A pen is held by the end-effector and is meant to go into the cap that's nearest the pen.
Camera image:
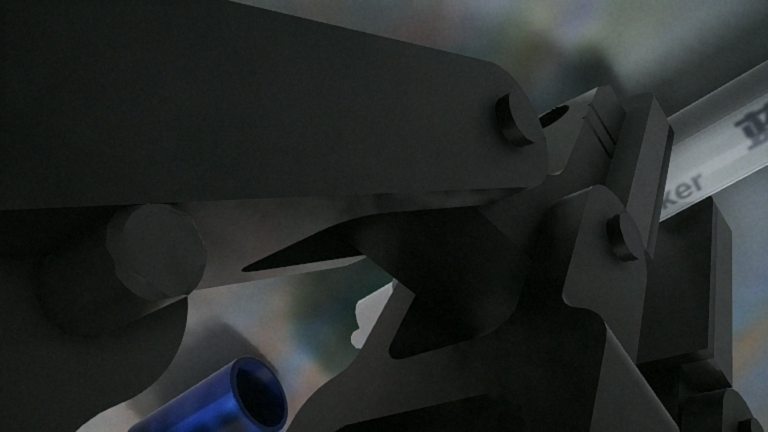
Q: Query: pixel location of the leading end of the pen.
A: (352, 343)

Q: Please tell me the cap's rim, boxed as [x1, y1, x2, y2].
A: [236, 360, 284, 426]

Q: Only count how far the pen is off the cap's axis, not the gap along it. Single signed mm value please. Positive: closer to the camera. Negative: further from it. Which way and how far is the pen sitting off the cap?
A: -1

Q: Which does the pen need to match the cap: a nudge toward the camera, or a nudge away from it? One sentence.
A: It needs a nudge toward the camera.

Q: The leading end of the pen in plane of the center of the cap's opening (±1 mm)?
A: no

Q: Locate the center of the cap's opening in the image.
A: (261, 393)

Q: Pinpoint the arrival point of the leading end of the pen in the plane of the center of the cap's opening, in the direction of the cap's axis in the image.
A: (263, 394)

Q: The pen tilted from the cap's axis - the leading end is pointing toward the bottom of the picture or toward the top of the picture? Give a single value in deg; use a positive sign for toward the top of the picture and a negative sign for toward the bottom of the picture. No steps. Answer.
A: 0.7

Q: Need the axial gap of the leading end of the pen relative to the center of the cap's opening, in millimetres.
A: 22 mm

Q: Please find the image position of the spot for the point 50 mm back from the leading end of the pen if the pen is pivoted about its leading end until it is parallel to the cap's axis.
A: (594, 204)

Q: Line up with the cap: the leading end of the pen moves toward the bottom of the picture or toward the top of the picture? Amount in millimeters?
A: 0 mm

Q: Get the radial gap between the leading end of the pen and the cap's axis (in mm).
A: 1 mm
